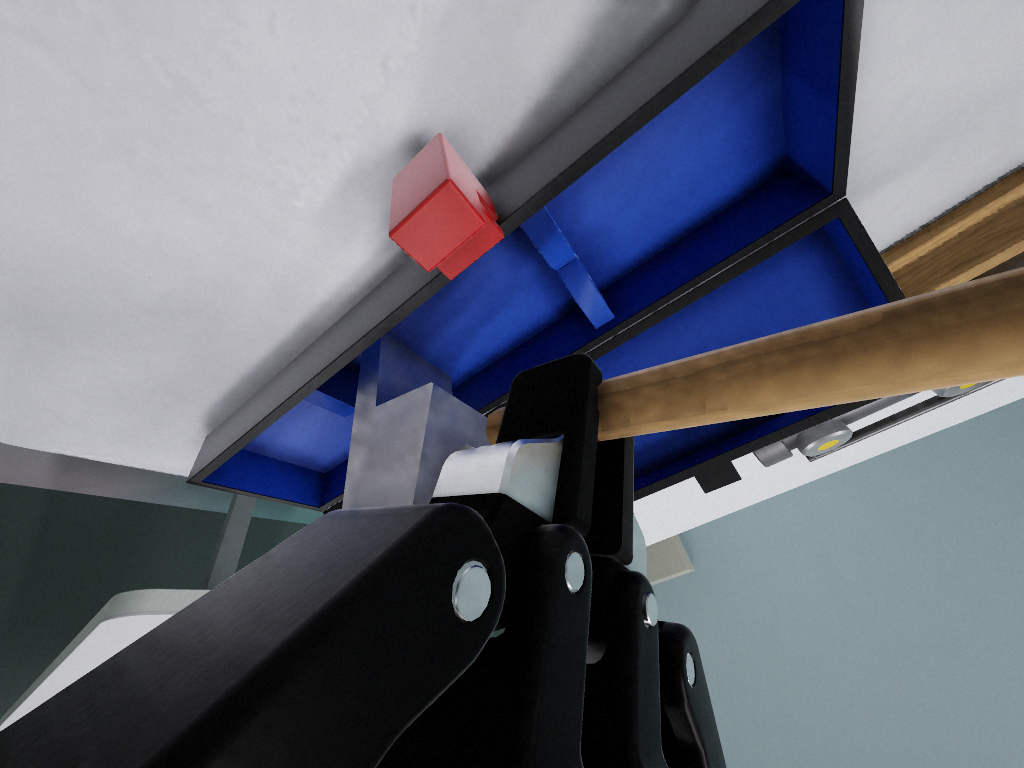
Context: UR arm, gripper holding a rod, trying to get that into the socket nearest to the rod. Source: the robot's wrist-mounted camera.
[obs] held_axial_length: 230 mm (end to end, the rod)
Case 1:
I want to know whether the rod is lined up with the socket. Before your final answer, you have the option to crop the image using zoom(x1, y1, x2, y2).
zoom(420, 380, 590, 550)
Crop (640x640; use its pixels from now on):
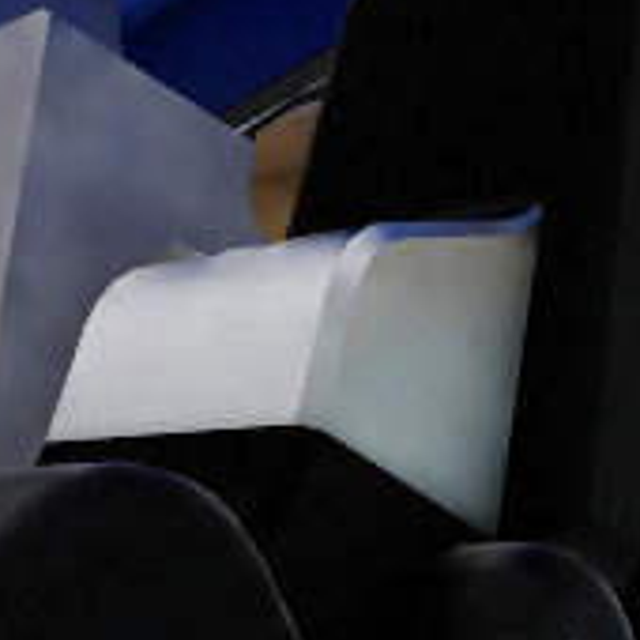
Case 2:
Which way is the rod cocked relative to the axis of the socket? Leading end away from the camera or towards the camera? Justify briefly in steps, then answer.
If it were straight, the rod would be seen about 56° from end-on
It's seen about 48° from end-on
Its tail end leans 56 - 48 = 8° towards the camera, so its leading end points away from the camera
=> Away
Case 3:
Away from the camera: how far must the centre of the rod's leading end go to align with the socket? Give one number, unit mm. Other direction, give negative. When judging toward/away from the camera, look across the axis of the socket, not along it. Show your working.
Leading end at x=301, y=196, socket at x=192, y=332
Gap along the axis ≈ 12.7 mm
Pushed straight in, it lands at x=170, y=236
Its miss has a component of 1.4 px away from the camera
Scale that way ≈ 8.4 px/mm
Offset = 1.4 / 8.4 = 0.2 mm
=> -0.2
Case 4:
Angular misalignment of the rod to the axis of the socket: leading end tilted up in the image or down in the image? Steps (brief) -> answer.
Leading end at x=301, y=196
10 mm back along its center line: x=408, y=173
If it were straight, that would be at x=417, y=161
The difference has a component of 10.1 px down in the image
At about 14.72 px/mm, that's 10.1 / 14.72 = 0.7 mm
Its tail end leans asin(0.7 / 10) = 4° that way, so its leading end points up in the image
=> Up
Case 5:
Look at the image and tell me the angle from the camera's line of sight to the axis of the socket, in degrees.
51
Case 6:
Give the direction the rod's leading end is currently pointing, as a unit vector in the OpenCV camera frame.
[-0.75, 0.24, 0.61]
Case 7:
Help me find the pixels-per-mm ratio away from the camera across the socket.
8.5
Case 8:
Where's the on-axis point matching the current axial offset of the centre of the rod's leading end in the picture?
x=326, y=299
